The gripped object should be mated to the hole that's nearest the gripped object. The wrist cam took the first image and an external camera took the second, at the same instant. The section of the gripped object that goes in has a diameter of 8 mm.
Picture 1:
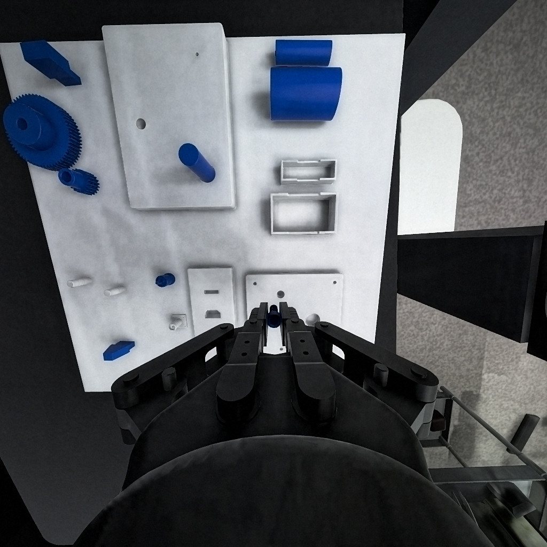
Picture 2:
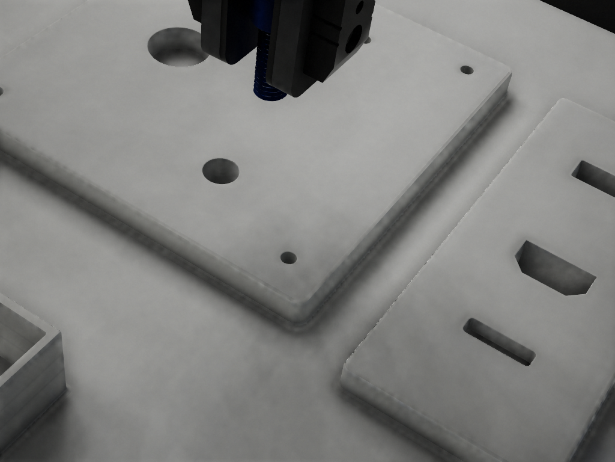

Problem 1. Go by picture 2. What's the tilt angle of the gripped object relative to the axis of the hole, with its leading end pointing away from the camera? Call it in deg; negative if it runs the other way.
0
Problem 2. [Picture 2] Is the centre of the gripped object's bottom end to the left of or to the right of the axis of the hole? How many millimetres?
right, 10 mm
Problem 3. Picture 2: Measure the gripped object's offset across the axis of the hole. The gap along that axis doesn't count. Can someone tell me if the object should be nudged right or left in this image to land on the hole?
It should be nudged left.
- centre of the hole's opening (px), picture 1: (280, 294)
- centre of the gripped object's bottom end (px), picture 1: (273, 308)
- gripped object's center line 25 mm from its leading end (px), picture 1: (273, 319)
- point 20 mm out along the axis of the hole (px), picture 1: (281, 300)
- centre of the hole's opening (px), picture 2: (220, 170)
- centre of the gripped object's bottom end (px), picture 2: (270, 90)
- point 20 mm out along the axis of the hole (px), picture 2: (225, 108)
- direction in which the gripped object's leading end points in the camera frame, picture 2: [-0.10, 0.69, 0.72]
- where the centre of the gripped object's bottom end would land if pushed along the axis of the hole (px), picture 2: (261, 171)
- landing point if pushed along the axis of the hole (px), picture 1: (273, 299)
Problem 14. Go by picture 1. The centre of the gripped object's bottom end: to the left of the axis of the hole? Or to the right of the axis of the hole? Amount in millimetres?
left, 8 mm
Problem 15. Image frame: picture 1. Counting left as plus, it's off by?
8 mm
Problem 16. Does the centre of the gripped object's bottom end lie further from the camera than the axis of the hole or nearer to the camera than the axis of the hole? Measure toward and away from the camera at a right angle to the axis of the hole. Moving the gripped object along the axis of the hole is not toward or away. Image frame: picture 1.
further
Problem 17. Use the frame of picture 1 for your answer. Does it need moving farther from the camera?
No.
